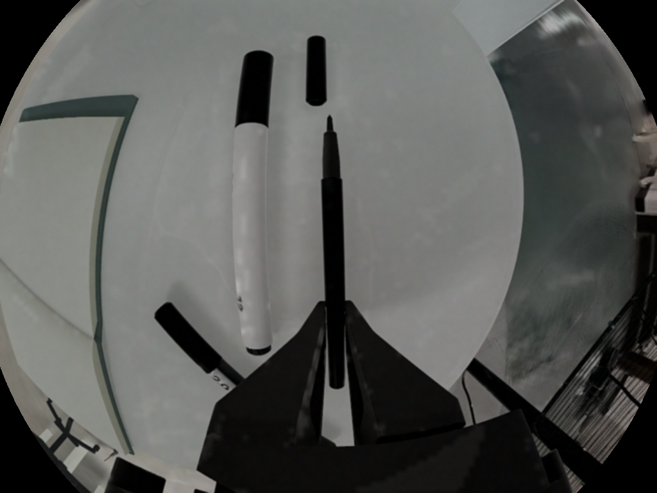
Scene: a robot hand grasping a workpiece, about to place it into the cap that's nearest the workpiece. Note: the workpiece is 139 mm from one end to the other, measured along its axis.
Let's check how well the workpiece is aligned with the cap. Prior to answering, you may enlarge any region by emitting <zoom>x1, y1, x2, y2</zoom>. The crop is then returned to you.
<zoom>270, 70, 380, 180</zoom>
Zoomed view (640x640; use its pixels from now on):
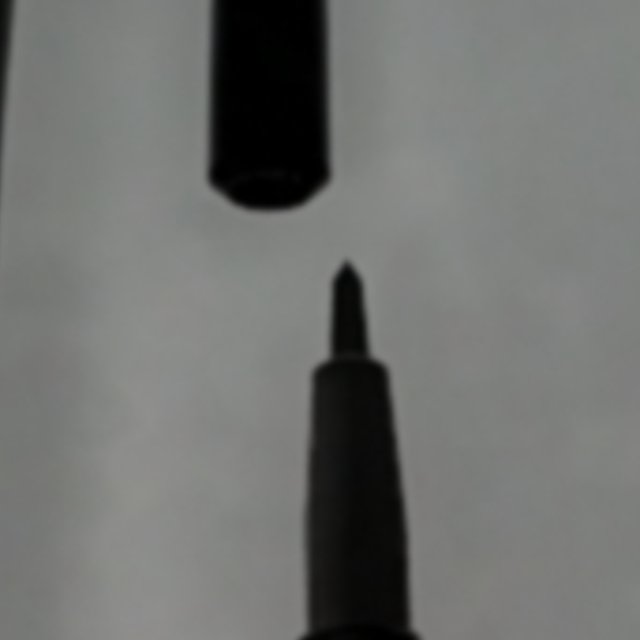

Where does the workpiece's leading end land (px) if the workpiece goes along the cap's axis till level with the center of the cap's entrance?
(345, 186)

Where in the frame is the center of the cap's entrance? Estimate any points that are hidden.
(269, 192)

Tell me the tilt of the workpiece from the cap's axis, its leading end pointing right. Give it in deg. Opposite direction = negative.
-1

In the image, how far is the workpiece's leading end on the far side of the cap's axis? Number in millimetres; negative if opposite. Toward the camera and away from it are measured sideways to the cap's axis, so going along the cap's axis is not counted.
-1

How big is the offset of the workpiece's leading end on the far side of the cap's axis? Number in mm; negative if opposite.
-1

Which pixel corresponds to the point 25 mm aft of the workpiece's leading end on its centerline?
(356, 552)

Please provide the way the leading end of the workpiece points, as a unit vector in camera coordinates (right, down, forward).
[-0.03, -0.99, -0.12]

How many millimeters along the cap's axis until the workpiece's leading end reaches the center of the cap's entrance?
7 mm

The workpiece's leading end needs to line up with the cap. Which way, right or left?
Left

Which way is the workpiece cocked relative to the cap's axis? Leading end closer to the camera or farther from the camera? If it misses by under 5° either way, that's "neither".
neither

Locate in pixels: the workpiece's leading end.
(346, 259)

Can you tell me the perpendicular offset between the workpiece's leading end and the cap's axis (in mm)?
6 mm
